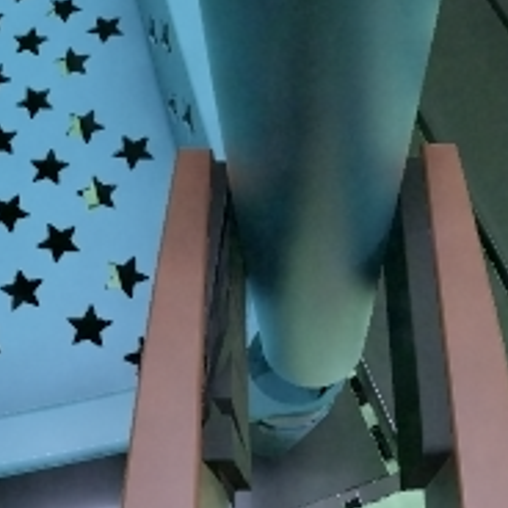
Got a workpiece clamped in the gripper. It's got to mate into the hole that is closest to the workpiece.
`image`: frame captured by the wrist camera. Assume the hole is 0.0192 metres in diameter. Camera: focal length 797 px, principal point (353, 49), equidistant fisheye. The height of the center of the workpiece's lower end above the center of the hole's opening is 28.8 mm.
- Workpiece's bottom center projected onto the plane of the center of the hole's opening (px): (294, 386)
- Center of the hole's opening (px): (293, 360)
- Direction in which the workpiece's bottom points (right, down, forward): [-0.05, 0.65, 0.76]
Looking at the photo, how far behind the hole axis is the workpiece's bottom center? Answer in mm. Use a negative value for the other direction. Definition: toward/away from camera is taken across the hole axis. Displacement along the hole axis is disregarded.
-5.4
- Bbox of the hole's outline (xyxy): [247, 317, 339, 403]
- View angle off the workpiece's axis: 20°
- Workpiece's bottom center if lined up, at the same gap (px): (311, 312)
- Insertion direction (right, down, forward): [-0.17, 0.64, 0.75]
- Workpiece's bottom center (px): (312, 342)
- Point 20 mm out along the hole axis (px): (305, 328)
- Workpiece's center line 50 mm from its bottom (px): (314, 203)
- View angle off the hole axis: 19°
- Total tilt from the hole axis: 7°
